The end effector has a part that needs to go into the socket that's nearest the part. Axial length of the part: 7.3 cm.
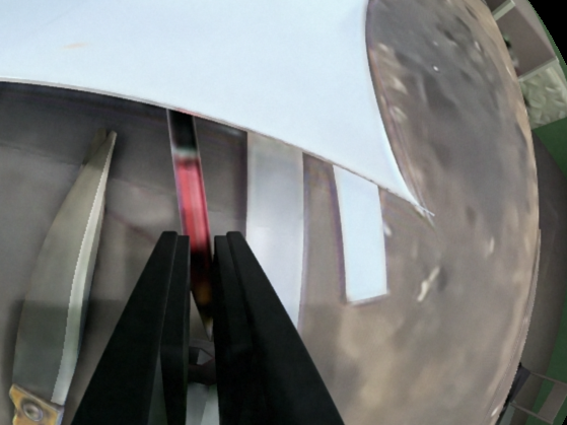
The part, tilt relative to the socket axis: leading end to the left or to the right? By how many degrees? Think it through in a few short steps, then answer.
Leading end at [209, 340]
50 mm back along its center line: [186, 159]
If it were straight, that would be at [241, 164]
The difference has a component of 53.5 px to the left
At about 3.65 px/mm, that's 53.5 / 3.65 = 14.7 mm
Its rear end leans asin(14.7 / 50) = 17° that way, so its leading end points to the right
Answer: 17° right
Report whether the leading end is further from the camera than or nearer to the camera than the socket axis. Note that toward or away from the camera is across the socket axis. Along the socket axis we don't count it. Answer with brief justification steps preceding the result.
Leading end at [209, 340], socket at [188, 354]
Gap along the axis ≈ 1.6 mm
Pushed straight in, it lands at [208, 345]
Its miss has a component of 12.2 px further from the camera
Scale that way ≈ 1.27 px/mm
Offset = 12.2 / 1.27 = 9.6 mm
Answer: further
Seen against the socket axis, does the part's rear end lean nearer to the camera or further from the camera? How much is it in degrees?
6° nearer
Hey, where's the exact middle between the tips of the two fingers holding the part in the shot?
[201, 272]
